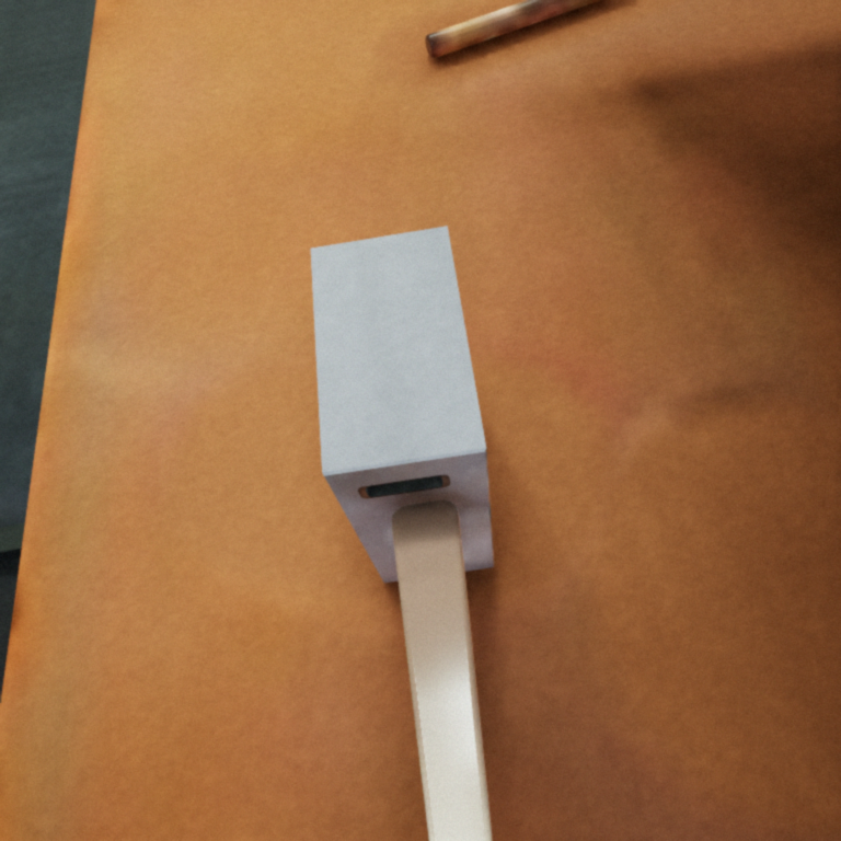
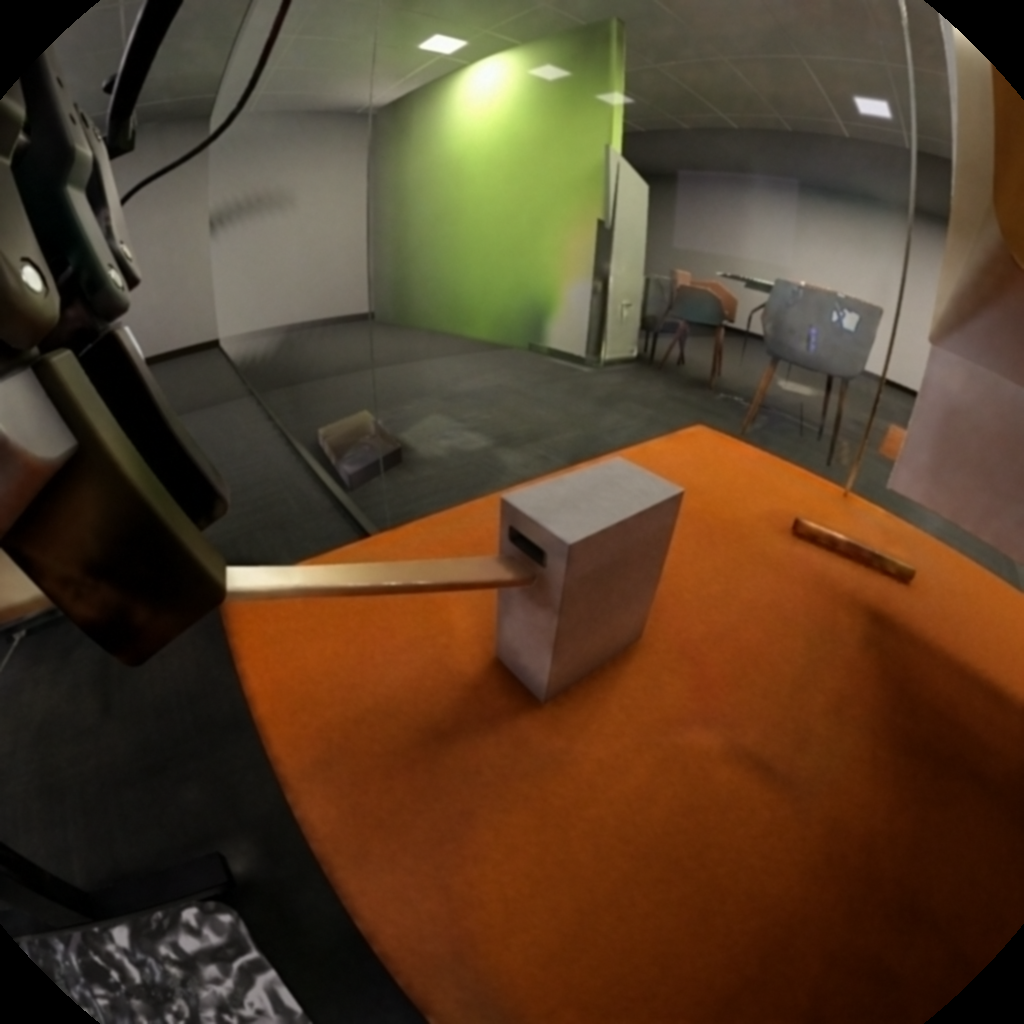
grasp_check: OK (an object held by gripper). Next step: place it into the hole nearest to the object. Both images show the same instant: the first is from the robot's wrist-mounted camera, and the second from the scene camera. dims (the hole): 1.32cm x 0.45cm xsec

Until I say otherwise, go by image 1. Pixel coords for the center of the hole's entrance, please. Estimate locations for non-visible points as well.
[404, 487]
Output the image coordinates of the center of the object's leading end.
[423, 506]
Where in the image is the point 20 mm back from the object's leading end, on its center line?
[434, 600]
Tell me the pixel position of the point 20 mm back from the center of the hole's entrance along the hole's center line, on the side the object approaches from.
[417, 602]
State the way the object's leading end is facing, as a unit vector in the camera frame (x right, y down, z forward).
[-0.08, -0.64, 0.77]
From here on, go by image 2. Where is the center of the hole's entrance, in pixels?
[527, 546]
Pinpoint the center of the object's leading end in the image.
[526, 569]
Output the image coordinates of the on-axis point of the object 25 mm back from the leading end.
[447, 575]
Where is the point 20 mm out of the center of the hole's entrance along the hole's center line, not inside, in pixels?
[461, 573]
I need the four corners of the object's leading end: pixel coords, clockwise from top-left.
[514, 554], [541, 575], [537, 585], [511, 564]
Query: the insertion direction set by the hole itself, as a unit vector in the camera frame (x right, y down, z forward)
[0.79, -0.29, 0.54]
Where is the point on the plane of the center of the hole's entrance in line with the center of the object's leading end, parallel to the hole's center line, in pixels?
[531, 566]
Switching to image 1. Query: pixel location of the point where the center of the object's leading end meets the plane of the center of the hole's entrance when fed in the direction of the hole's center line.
[422, 496]
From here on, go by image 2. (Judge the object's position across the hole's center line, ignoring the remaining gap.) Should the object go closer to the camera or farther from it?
Closer
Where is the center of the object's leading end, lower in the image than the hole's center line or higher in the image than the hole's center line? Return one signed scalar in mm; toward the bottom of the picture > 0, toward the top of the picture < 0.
5.4
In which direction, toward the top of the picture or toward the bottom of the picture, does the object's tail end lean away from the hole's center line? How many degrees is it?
14° up
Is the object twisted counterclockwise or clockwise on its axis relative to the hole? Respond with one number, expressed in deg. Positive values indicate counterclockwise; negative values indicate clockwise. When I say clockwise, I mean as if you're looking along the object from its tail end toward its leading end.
0
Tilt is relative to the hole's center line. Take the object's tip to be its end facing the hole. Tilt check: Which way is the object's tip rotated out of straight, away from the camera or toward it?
The tip is rotated 16° away from the camera.
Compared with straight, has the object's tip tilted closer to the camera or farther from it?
Farther from the camera.
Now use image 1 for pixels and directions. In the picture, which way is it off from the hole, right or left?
right
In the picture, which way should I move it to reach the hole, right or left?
left
